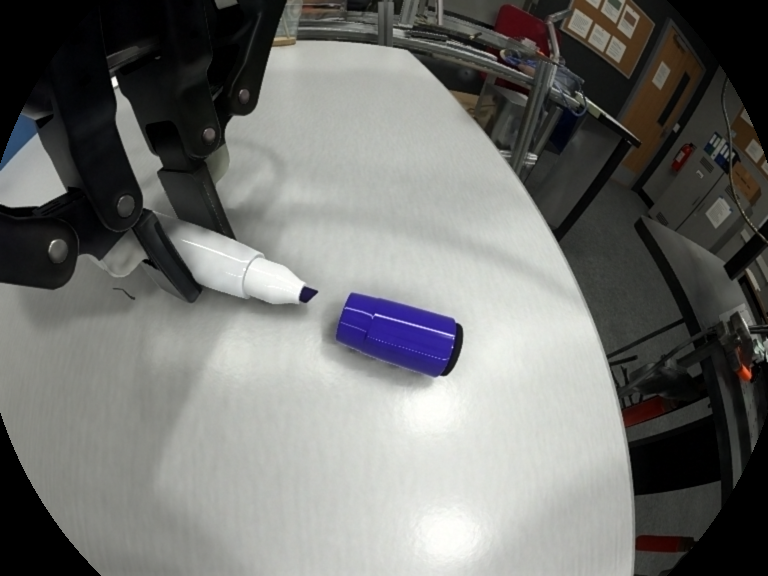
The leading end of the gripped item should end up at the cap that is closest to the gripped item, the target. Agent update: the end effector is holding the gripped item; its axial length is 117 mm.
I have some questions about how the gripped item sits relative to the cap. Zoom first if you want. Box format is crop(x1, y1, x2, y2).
crop(220, 170, 420, 370)
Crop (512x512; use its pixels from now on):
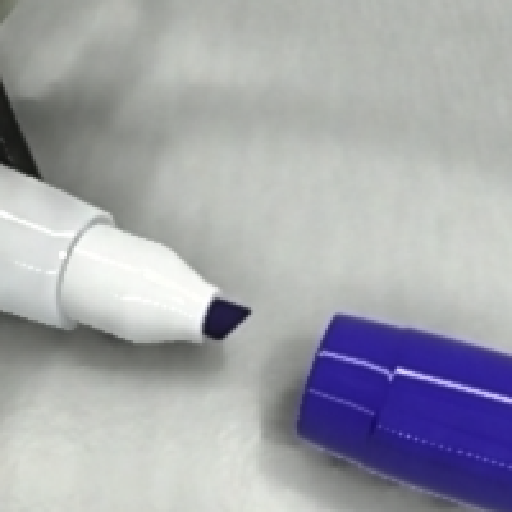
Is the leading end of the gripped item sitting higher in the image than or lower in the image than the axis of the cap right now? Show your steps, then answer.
Leading end at (249,321), cap at (316,375)
Gap along the axis ≈ 9.7 mm
Pushed straight in, it lands at (328,348)
Its miss has a component of 29.1 px toward the top of the picture
Scale that way ≈ 8.98 px/mm
Offset = 29.1 / 8.98 = 3.2 mm
Final answer: Higher
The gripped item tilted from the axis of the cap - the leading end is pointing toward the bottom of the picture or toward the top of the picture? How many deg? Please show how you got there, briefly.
Leading end at (249,321)
30 mm back along its center line: (35,244)
If it were straight, that would be at (35,246)
The difference has a component of 2.7 px toward the top of the picture
At about 7.98 px/mm, that's 2.7 / 7.98 = 0.3 mm
Its tail end leans asin(0.3 / 30) = 1° that way, so its leading end points toward the bottom of the picture
Final answer: 1 deg down
